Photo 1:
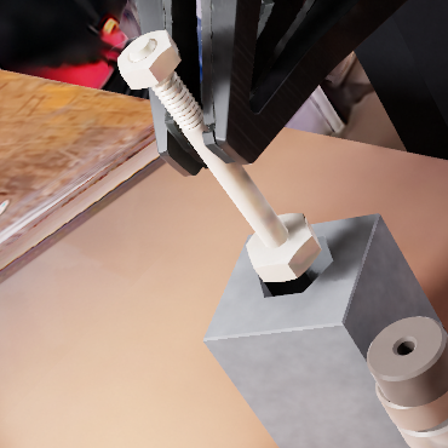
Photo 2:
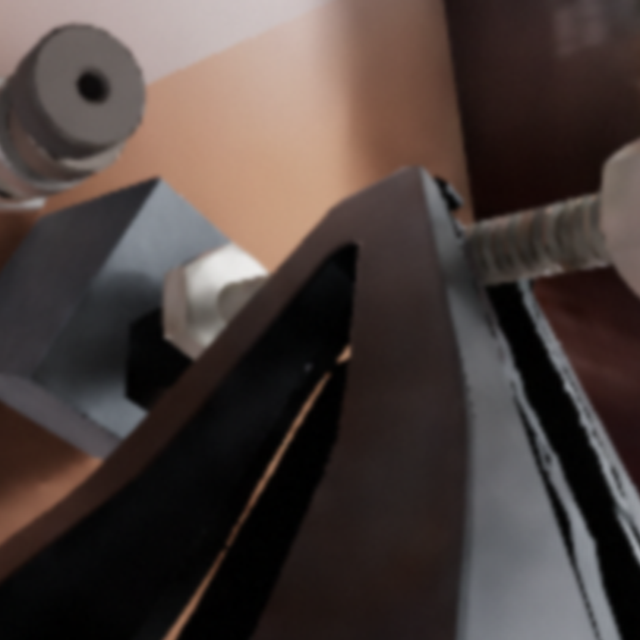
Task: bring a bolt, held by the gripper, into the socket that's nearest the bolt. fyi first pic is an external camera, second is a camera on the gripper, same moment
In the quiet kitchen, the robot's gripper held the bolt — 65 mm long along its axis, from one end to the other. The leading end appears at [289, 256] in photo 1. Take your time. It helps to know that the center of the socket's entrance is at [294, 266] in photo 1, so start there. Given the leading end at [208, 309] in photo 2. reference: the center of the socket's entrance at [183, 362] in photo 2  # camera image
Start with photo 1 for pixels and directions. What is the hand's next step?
Swing the bolt's tail end 3 degrees to the right and 6 degrees away from the viewer, pivoting on its leading end. Shift the bolt 7.7 mm away from the viewer. Then push it straight in.
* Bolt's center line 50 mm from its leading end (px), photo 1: [178, 100]
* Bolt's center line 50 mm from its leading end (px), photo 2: [532, 243]
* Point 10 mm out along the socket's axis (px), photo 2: [219, 365]
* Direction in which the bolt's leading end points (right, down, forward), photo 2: [-0.60, 0.08, 0.80]
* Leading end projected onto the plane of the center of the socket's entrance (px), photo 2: [178, 310]
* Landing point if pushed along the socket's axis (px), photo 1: [306, 282]
